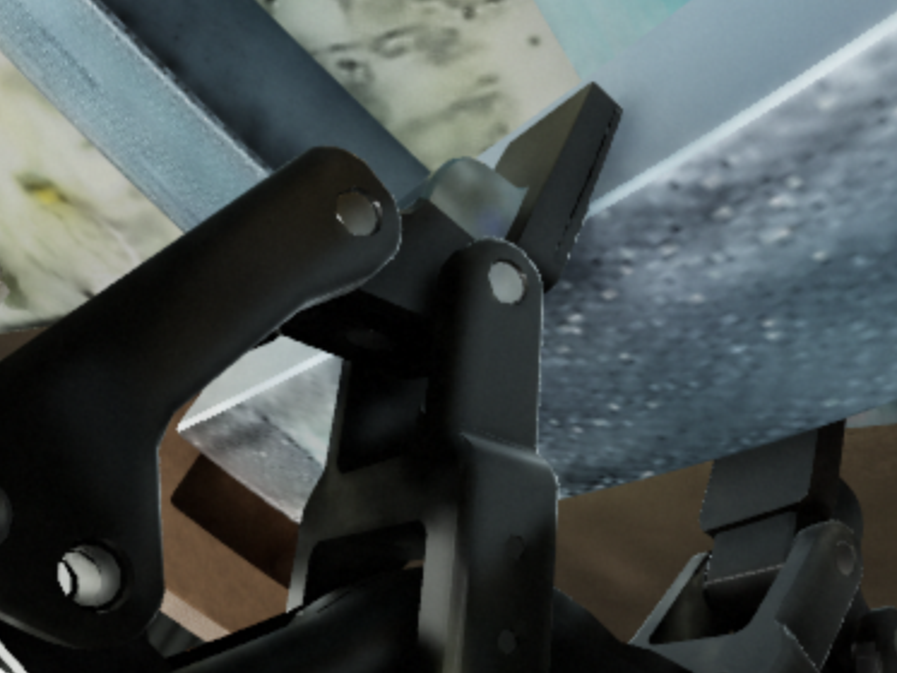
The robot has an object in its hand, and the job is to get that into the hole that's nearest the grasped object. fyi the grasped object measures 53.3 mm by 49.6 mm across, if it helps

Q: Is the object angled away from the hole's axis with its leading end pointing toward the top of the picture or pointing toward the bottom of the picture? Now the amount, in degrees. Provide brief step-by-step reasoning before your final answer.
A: Leading end at (296,422)
50 mm back along its center line: (388,384)
If it were straight, that would be at (400,401)
The difference has a component of 18.8 px toward the top of the picture
At about 4.14 px/mm, that's 18.8 / 4.14 = 4.5 mm
Its rear end leans asin(4.5 / 50) = 5° that way, so its leading end points toward the bottom of the picture
Final answer: 5 degrees down
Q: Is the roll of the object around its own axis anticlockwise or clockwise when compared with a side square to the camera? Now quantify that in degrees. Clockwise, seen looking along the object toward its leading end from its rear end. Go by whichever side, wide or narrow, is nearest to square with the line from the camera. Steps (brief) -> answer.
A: Across its leading end, its midline runs from (222,363) to (367,476)
Square to the camera, that would run from (259,336) to (334,507)
So it's rolled about 32° anticlockwise
Final answer: 32 degrees anticlockwise
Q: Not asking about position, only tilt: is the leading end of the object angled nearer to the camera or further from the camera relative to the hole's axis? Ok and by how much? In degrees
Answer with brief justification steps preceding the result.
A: If it were straight, the object would be seen about 30° from end-on
It's seen about 28° from end-on
Its rear end leans 30 - 28 = 2° nearer to the camera, so its leading end points further from the camera
Final answer: 2 degrees further
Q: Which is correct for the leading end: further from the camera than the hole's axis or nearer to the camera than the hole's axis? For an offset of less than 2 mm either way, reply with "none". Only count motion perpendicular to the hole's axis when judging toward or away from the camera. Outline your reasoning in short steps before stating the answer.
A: Leading end at (296,422), hole at (279,488)
Gap along the axis ≈ 25.5 mm
Pushed straight in, it lands at (254,429)
Its miss has a component of 15.7 px nearer to the camera
Scale that way ≈ 2.89 px/mm
Offset = 15.7 / 2.89 = 5.4 mm
Final answer: nearer
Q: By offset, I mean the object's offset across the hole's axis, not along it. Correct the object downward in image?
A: Yes
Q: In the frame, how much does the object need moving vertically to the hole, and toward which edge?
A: 18.9 mm, toward the bottom edge
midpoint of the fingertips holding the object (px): (695,229)
